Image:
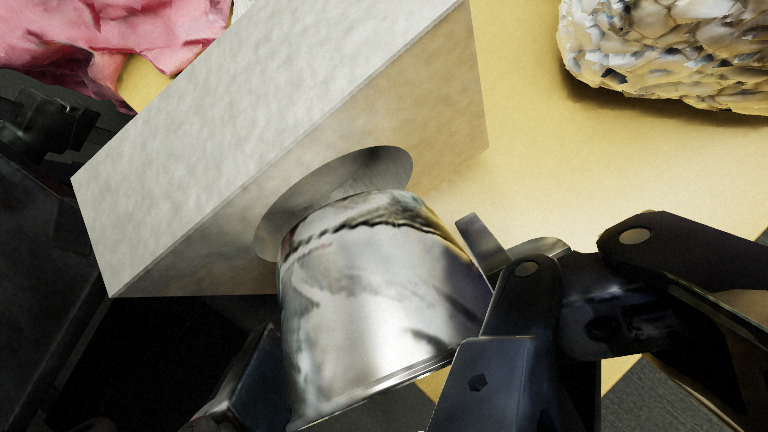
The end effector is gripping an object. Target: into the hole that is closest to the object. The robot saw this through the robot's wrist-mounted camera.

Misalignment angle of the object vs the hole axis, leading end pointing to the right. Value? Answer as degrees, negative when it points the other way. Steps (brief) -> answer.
Leading end at (352, 230)
50 mm back along its center line: (403, 362)
If it were straight, that would be at (428, 348)
The difference has a component of 28.5 px to the left
At about 3.07 px/mm, that's 28.5 / 3.07 = 9.3 mm
Its rear end leans asin(9.3 / 50) = 11° that way, so its leading end points to the right
=> 11
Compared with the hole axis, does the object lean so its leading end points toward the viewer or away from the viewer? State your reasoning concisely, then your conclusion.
If it were straight, the object would be seen about 69° from end-on
It's seen about 66° from end-on
Its rear end leans 69 - 66 = 3° toward the viewer, so its leading end points away from the viewer
=> away
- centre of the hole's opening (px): (339, 210)
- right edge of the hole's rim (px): (413, 163)
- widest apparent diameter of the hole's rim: 182 px
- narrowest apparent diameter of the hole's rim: 77 px
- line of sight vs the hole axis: 66°
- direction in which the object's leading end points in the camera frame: [-0.36, -0.83, 0.42]
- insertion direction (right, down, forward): [-0.54, -0.77, 0.34]
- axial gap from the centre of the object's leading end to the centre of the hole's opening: 10.4 mm
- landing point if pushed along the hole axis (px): (339, 209)
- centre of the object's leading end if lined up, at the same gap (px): (353, 231)
